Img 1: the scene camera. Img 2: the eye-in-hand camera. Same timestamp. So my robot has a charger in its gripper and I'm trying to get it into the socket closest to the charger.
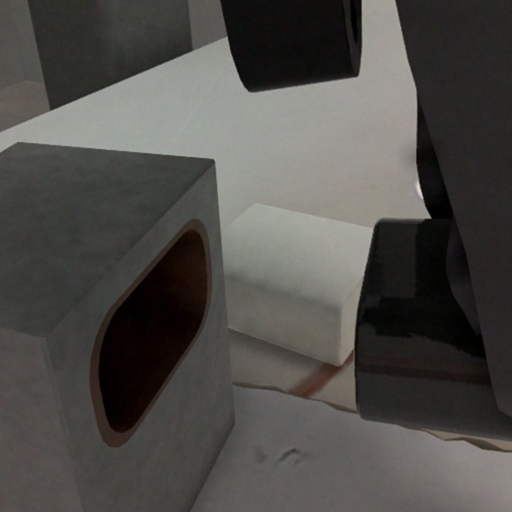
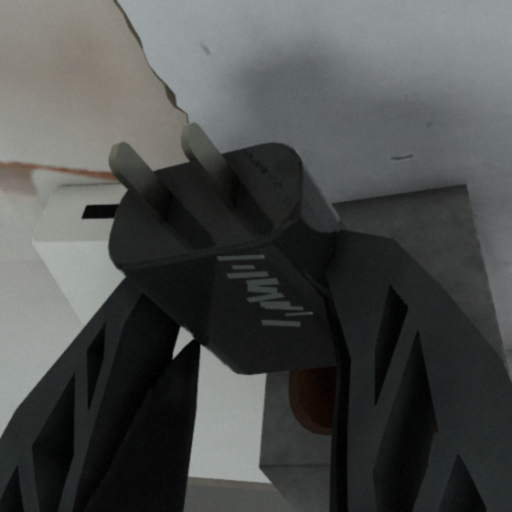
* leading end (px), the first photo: [367, 310]
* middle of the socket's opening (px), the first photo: [161, 324]
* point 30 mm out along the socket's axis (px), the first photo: [338, 363]
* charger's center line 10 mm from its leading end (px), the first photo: [437, 315]
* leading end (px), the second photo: [300, 319]
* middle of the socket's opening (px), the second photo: [378, 371]
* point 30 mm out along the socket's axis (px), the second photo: [345, 302]
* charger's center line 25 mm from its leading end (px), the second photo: [247, 257]
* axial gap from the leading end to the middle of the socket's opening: 32 mm
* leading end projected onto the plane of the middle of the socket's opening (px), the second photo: [341, 393]
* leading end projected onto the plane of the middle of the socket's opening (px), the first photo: [180, 276]
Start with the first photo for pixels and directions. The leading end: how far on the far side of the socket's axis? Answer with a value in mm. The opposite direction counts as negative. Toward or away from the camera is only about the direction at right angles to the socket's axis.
4
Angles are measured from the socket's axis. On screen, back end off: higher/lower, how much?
Higher, 6°
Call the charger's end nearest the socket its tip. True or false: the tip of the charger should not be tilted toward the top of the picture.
False
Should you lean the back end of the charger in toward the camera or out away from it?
toward
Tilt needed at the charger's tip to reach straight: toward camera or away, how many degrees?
Away, 2°
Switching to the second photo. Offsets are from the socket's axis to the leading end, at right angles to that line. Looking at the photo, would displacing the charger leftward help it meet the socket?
No
